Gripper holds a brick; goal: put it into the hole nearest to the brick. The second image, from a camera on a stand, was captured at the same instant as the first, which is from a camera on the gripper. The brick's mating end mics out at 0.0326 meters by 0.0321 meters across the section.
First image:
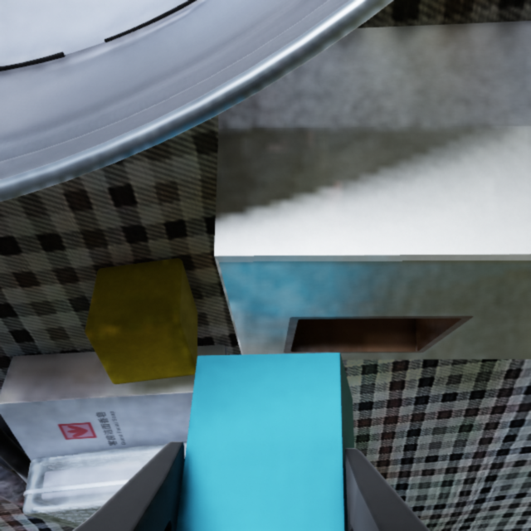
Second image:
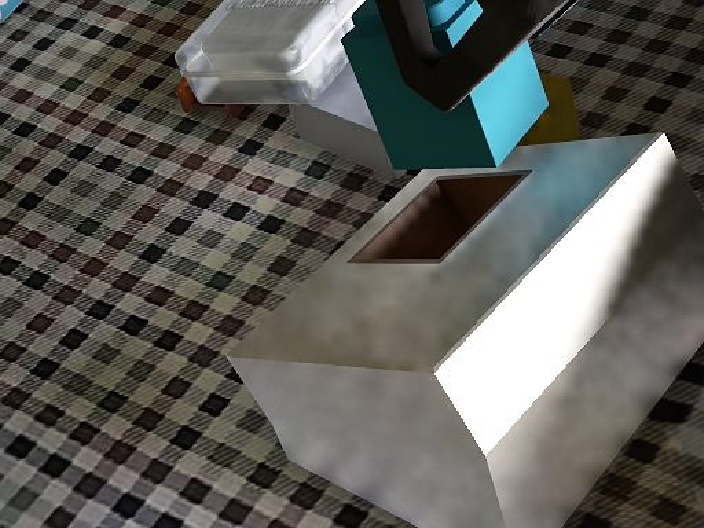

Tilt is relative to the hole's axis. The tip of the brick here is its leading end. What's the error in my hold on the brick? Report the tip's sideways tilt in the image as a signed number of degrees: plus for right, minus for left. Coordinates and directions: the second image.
-8.8°
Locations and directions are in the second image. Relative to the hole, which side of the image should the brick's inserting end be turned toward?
Right
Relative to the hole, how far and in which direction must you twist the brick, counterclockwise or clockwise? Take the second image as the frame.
Twist it 13.2° clockwise.
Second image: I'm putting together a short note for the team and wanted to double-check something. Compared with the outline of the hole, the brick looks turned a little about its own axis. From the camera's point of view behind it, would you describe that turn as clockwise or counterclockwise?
Counterclockwise
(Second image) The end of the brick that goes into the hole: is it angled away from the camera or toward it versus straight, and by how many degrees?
Away from the camera, 6.2°
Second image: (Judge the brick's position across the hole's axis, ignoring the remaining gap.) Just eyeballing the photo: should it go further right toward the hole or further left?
It should go further left.
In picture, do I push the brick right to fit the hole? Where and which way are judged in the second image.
No
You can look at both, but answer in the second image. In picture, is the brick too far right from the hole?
Yes
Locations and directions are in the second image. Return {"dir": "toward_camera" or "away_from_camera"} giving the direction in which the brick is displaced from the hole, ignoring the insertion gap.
{"dir": "away_from_camera"}
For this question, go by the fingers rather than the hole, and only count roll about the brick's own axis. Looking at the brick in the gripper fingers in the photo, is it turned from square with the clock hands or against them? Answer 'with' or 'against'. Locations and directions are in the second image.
against
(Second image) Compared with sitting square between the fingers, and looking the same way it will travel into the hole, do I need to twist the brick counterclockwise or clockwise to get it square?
clockwise
